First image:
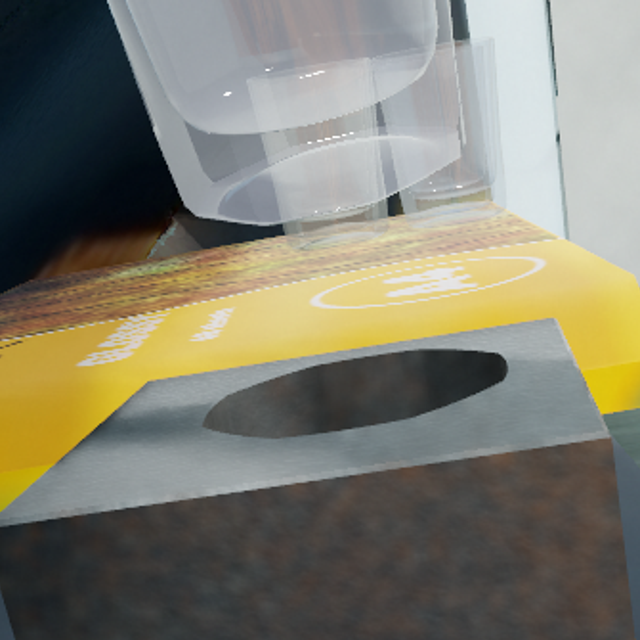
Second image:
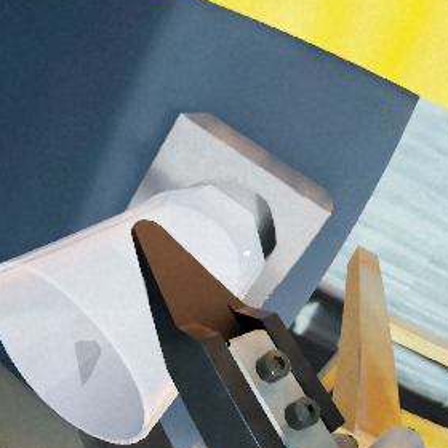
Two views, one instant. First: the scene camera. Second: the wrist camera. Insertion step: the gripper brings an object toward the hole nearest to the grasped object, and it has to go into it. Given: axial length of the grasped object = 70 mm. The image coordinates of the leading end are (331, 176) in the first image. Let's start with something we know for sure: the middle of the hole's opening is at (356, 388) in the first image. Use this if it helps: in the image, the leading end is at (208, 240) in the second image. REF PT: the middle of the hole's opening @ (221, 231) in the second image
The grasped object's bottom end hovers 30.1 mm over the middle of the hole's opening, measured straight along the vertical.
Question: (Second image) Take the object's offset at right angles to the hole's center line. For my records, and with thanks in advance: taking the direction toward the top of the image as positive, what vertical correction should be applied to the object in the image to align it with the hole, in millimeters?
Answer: -6.0 mm
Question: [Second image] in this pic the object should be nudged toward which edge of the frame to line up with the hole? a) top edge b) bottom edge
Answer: b
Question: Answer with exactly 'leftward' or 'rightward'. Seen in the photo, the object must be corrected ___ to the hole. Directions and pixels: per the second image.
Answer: leftward
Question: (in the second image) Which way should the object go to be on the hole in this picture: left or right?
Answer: left
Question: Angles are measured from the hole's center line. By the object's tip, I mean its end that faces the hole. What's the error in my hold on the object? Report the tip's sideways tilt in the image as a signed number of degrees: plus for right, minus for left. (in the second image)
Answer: 9°
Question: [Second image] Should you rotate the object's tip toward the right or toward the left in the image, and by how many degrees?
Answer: Toward the left, 9°
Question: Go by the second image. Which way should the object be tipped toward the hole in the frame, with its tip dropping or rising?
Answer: dropping
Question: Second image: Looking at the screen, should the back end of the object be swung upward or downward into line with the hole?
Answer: upward
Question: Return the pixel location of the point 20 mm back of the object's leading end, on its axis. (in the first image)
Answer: (295, 35)
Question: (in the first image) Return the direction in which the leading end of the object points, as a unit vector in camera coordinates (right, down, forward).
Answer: [0.22, 0.84, 0.50]
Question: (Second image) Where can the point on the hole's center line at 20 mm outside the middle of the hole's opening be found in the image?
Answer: (204, 246)
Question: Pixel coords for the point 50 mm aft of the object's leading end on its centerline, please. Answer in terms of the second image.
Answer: (112, 320)
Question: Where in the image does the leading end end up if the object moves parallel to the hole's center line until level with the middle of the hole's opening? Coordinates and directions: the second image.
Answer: (233, 218)
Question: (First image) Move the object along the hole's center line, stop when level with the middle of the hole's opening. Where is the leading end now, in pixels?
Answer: (367, 375)
